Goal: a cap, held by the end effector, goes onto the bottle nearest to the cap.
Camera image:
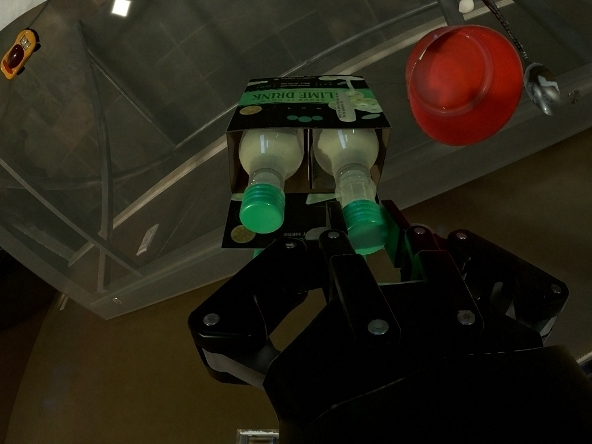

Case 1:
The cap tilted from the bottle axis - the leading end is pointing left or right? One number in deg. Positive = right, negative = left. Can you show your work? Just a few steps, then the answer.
Leading end at (360, 217)
10 mm back along its center line: (363, 229)
If it were straight, that would be at (362, 230)
The difference has a component of 0.6 px right
At about 1.88 px/mm, that's 0.6 / 1.88 = 0.3 mm
Its rear end leans asin(0.3 / 10) = 2° that way, so its leading end points left
Final answer: -2
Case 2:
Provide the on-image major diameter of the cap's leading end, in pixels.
46
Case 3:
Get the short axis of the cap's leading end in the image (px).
35
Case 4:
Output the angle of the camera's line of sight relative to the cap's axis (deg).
41
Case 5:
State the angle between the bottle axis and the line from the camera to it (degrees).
44
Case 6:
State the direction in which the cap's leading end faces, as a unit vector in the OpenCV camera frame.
[0.01, -0.65, 0.76]
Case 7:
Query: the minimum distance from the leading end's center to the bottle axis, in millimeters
0.3
